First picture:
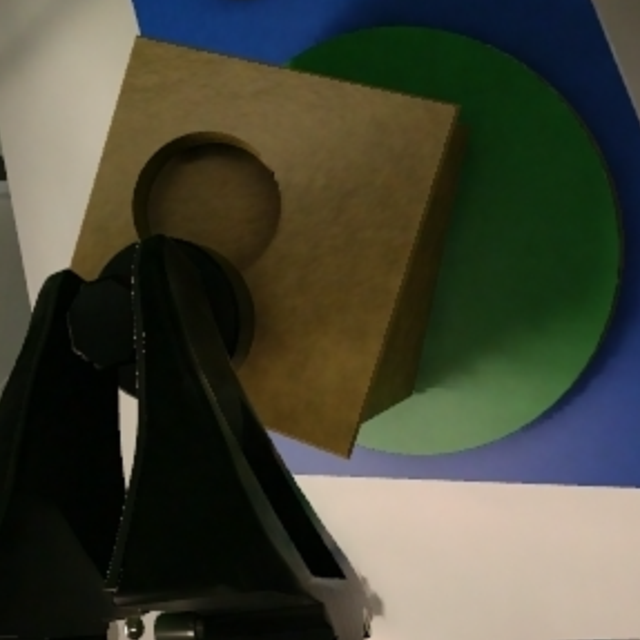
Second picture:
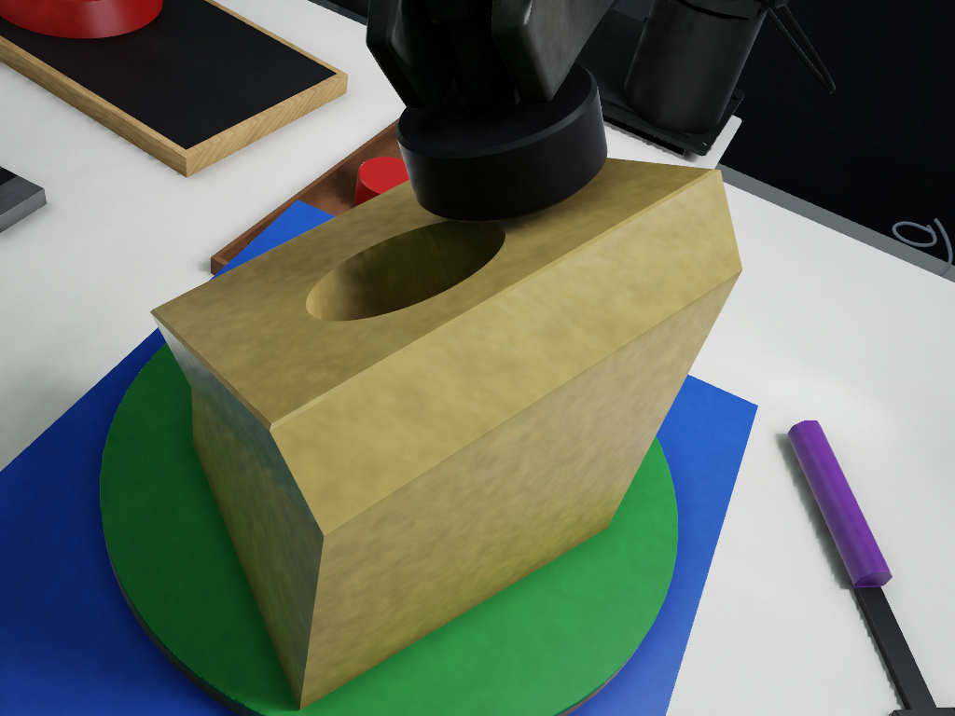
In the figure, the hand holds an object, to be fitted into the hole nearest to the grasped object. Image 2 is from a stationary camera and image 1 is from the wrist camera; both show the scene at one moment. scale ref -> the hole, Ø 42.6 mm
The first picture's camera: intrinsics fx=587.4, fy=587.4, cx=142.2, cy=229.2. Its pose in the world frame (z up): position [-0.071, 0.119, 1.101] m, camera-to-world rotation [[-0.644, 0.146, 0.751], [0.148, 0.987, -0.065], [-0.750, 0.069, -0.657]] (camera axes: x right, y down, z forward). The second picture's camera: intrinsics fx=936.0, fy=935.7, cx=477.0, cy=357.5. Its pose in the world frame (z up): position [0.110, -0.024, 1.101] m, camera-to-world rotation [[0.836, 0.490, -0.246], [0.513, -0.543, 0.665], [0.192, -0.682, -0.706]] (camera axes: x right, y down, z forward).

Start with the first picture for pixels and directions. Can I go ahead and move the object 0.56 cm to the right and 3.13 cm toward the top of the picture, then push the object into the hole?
Not yet. Tilt the object's tail end 11° to the right and 5° toward the bottom of the picture, pivoting on its leading end. Then make that move, and slide it straight in.
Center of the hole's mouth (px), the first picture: (204, 205)
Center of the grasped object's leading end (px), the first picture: (181, 318)
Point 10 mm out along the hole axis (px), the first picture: (198, 203)
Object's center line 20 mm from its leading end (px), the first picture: (150, 319)
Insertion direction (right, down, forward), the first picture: [0.25, 0.03, 0.97]
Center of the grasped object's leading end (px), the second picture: (510, 170)
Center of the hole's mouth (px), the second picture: (404, 266)
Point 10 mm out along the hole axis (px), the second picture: (386, 221)
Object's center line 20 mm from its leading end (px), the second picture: (489, 82)
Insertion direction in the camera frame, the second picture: [0.32, 0.84, 0.44]
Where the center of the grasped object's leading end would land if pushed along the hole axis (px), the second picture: (519, 197)
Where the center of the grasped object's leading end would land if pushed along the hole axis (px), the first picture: (185, 315)
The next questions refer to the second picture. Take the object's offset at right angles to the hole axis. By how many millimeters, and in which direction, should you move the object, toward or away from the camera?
16.3 mm toward the camera
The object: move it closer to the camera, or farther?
Closer
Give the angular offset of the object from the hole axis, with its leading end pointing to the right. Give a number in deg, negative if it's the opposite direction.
-3
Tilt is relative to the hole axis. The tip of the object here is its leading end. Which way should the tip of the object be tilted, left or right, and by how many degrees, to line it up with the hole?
Right, 3 degrees
